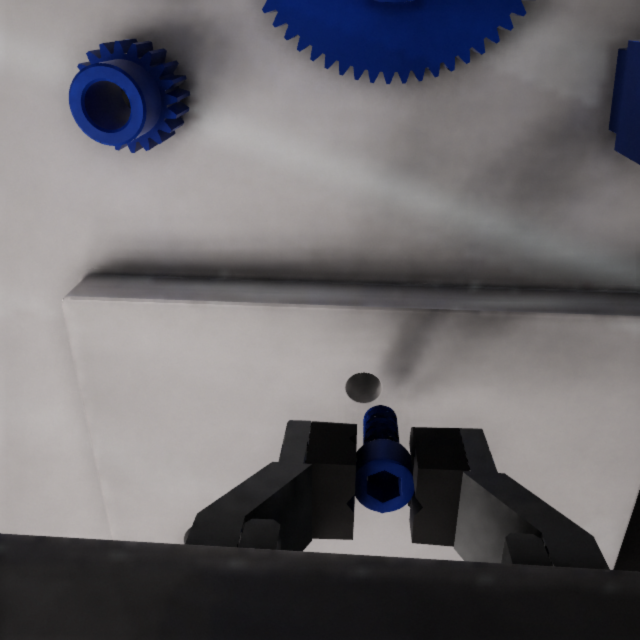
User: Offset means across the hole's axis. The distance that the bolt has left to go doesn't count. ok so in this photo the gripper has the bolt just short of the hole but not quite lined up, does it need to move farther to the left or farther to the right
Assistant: farther to the left
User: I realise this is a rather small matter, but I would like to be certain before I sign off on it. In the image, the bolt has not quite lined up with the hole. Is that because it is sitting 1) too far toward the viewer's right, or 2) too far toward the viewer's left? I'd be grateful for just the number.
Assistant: 1
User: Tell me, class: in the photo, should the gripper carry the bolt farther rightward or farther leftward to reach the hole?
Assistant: It should carry it farther leftward.
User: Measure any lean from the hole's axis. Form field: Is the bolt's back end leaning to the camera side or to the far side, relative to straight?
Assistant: The back end leans 9° to the camera side.
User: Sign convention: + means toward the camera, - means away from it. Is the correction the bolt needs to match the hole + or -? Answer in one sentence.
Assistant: The correction is +.
